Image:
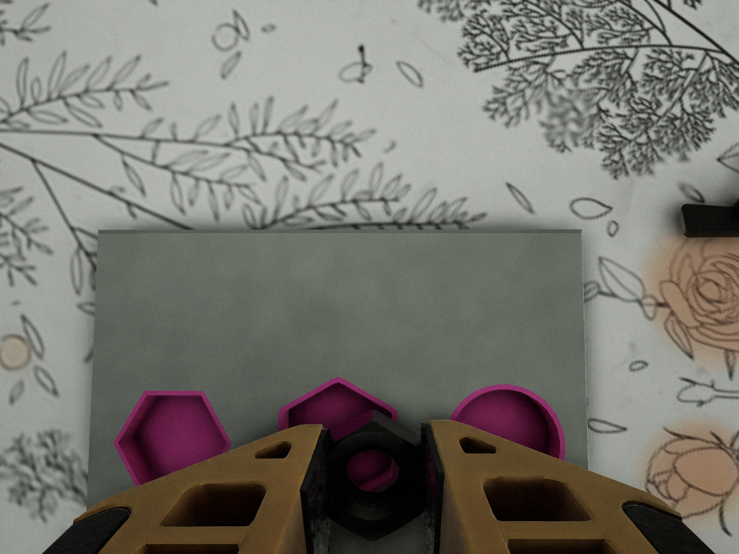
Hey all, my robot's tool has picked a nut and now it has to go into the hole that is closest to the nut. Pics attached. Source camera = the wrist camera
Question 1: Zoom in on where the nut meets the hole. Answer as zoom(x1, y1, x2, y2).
zoom(200, 234, 520, 554)
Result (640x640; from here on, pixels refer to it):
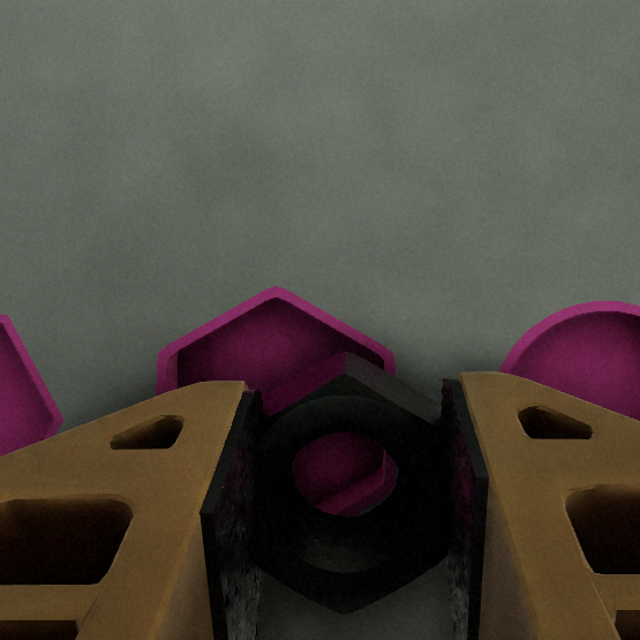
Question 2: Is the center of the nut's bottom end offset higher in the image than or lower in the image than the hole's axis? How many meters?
0.0025 m lower
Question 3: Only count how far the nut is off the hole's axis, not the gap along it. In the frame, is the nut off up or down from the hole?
down
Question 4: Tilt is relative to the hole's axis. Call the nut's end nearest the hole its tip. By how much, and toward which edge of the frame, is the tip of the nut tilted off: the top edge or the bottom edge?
3° toward the top edge
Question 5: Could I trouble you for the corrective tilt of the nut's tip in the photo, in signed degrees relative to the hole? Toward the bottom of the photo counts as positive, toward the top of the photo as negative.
+3°
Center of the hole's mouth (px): (275, 420)
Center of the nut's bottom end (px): (345, 457)
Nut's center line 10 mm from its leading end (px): (344, 495)
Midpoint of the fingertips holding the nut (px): (345, 418)
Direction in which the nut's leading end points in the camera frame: [0.02, 0.03, 1.00]
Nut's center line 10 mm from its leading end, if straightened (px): (344, 490)
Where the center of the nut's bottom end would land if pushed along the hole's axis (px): (346, 448)
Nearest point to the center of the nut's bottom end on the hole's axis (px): (272, 429)
